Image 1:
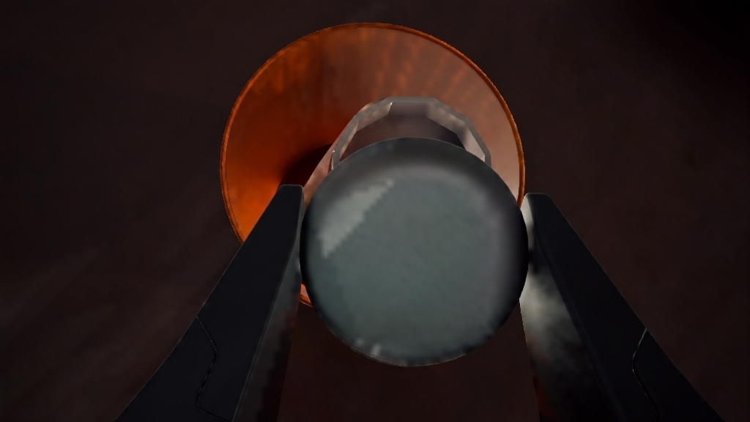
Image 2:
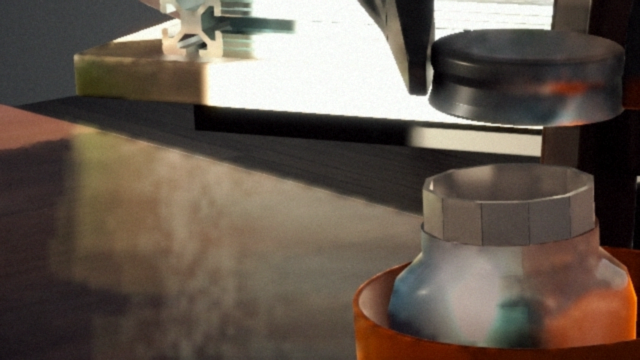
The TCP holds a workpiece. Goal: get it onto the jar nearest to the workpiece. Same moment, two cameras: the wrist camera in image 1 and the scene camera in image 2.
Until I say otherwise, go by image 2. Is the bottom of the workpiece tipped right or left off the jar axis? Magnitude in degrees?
4 deg left
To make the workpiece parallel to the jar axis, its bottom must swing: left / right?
right
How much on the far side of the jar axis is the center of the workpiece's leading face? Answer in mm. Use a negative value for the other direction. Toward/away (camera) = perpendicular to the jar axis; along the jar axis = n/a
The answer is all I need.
+19.7
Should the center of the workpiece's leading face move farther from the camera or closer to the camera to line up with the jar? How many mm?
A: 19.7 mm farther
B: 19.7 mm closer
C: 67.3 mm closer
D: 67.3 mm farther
B
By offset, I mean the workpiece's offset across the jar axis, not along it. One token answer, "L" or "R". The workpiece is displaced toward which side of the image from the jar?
R
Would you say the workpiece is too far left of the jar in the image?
No
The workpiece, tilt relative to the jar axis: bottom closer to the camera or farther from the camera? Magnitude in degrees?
1 deg farther
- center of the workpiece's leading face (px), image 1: [409, 256]
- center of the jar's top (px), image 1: [413, 172]
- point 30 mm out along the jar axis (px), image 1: [439, 133]
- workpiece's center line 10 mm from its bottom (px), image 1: [413, 249]
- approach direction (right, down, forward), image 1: [-0.10, 0.18, 0.98]
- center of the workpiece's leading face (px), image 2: [525, 104]
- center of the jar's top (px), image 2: [508, 182]
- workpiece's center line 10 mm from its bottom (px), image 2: [527, 58]
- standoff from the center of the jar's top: 12.3 mm
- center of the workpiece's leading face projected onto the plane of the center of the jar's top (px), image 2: [527, 160]
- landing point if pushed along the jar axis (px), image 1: [400, 263]
